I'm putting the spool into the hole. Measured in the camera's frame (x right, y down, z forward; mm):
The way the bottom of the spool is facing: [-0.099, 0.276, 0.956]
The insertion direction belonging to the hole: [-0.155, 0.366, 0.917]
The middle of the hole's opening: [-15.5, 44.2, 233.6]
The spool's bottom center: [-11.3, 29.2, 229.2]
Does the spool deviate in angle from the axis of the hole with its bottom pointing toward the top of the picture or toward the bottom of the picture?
up

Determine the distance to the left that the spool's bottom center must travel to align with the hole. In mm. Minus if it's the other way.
+2.6

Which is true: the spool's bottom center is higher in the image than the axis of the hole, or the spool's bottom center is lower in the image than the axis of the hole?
higher

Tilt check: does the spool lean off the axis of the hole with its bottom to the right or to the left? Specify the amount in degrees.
right, 3°
